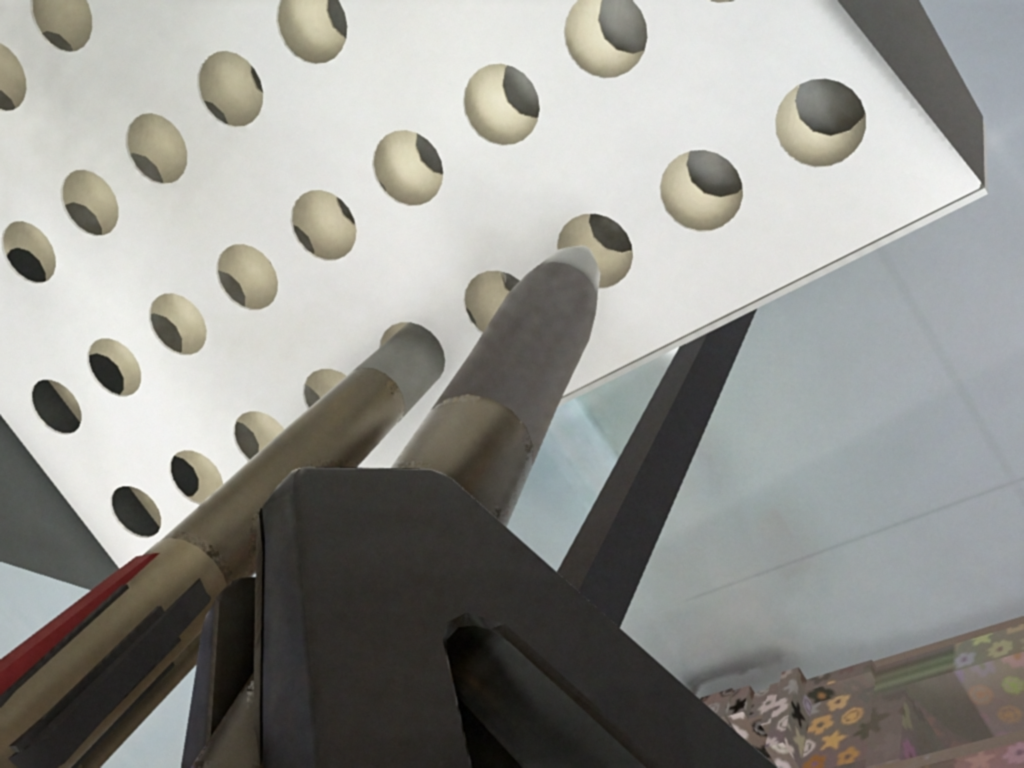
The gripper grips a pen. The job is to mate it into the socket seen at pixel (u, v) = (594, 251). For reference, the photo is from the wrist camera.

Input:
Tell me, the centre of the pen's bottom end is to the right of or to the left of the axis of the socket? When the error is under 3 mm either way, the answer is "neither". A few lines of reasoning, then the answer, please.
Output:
Leading end at (583, 254), socket at (594, 251)
Gap along the axis ≈ 22.5 mm
Pushed straight in, it lands at (626, 204)
Its miss has a component of 30.6 px right
Scale that way ≈ 6.59 px/mm
Offset = 30.6 / 6.59 = 4.6 mm
Answer: Right
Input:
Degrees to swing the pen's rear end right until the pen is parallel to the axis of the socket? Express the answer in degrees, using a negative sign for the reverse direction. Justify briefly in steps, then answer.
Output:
Leading end at (583, 254)
50 mm back along its center line: (476, 446)
If it were straight, that would be at (431, 425)
The difference has a component of 44.5 px right
At about 10.09 px/mm, that's 44.5 / 10.09 = 4.4 mm
Its rear end leans asin(4.4 / 50) = 5° that way, so its leading end points left
Answer: -5
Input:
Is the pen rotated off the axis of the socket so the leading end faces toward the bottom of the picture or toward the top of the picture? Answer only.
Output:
Up
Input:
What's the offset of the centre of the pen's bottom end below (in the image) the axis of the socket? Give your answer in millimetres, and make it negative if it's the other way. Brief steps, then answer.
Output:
Leading end at (583, 254), socket at (594, 251)
Gap along the axis ≈ 22.5 mm
Pushed straight in, it lands at (626, 204)
Its miss has a component of 50.7 px toward the top of the picture
Scale that way ≈ 6.48 px/mm
Offset = 50.7 / 6.48 = 7.8 mm
Answer: -7.8
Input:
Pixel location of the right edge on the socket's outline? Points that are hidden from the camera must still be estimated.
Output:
(633, 256)
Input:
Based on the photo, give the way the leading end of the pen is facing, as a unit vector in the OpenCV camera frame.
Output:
[0.25, -0.45, 0.86]
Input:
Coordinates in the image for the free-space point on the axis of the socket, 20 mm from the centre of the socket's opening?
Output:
(553, 299)
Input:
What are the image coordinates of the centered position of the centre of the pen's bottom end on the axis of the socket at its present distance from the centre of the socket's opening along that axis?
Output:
(548, 305)
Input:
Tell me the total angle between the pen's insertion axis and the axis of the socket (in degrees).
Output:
5 degrees
